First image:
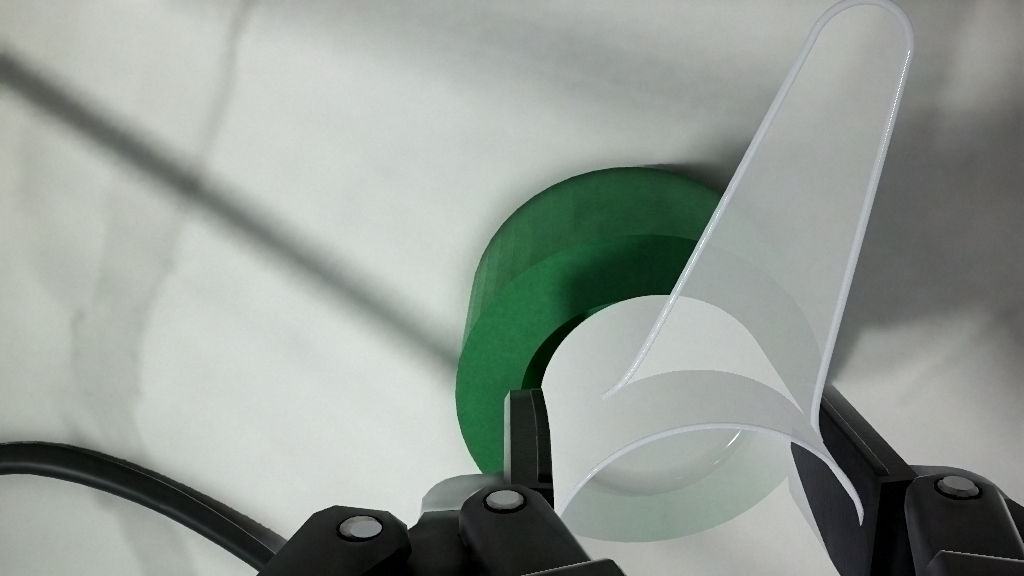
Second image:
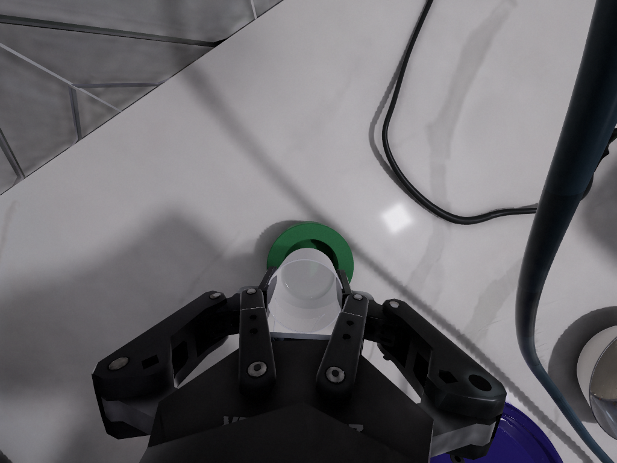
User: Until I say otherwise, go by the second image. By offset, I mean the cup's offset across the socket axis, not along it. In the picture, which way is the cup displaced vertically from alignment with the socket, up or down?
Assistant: Down
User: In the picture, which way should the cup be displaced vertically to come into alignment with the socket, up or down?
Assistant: Up
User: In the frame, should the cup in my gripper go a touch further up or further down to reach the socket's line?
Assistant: up
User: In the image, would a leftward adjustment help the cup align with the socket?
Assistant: No
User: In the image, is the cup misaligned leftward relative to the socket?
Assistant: Yes
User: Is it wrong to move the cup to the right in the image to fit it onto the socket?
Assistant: No
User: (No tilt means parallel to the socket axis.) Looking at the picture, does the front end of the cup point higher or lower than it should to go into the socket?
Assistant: higher
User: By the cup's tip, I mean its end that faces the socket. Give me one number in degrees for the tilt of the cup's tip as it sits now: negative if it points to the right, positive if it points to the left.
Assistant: -4.1°
